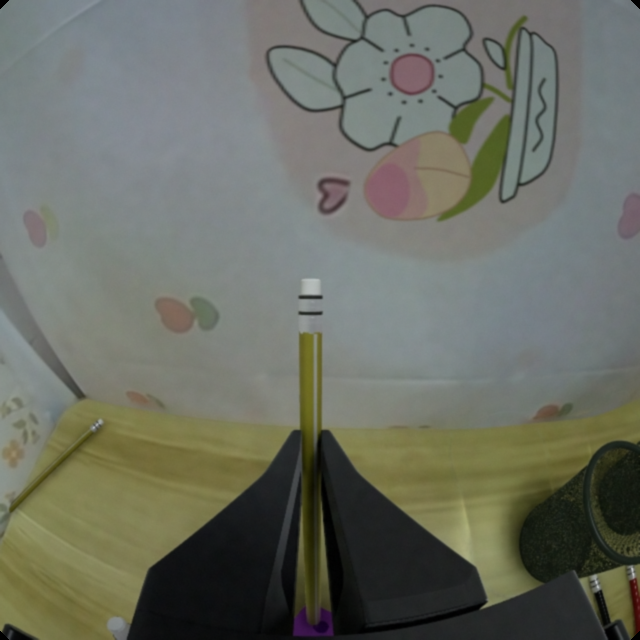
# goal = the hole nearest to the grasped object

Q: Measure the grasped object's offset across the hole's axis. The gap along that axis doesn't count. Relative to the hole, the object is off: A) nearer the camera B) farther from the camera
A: B
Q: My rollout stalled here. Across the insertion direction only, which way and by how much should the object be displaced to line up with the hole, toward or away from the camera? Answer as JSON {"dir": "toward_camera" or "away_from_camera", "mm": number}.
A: {"dir": "toward_camera", "mm": 4.6}
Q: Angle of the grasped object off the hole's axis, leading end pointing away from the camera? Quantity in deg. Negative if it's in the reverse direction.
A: -5
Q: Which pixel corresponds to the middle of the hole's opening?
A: (321, 626)
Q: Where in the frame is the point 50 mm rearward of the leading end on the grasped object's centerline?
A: (312, 574)
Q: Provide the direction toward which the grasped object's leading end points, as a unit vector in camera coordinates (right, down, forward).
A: [0.00, 1.00, 0.08]
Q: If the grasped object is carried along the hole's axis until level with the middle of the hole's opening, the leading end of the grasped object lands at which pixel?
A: (313, 620)
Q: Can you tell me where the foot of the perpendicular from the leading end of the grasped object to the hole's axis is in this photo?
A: (321, 626)
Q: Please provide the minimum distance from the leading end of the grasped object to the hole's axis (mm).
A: 6.2 mm
